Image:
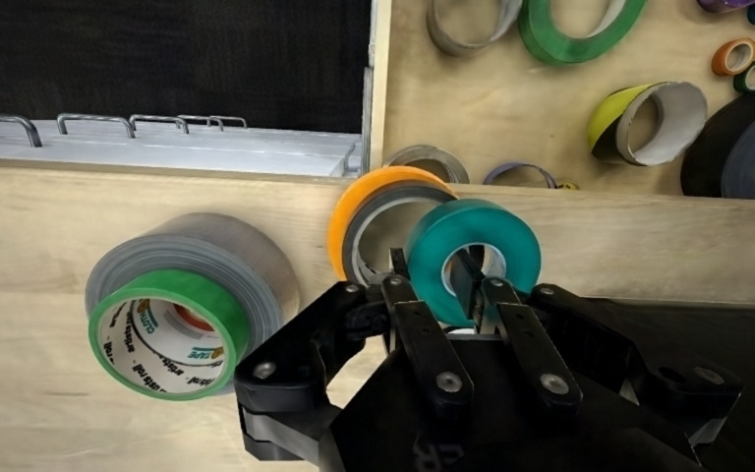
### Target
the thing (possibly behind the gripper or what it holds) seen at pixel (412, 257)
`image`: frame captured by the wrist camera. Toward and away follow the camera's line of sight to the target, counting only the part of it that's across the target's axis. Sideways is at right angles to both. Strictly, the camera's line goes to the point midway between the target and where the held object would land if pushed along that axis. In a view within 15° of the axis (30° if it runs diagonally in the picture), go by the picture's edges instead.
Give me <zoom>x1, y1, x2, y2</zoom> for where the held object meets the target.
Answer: <zoom>340, 120, 660, 440</zoom>
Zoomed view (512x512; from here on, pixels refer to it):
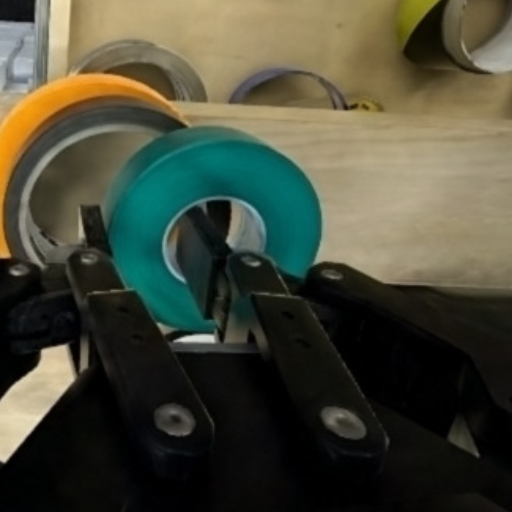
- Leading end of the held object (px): (197, 219)
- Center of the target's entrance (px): (115, 219)
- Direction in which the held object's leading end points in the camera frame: [-0.01, -0.36, 0.93]
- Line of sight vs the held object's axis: 30 degrees
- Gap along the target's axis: 15.9 mm
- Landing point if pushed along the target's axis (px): (187, 202)
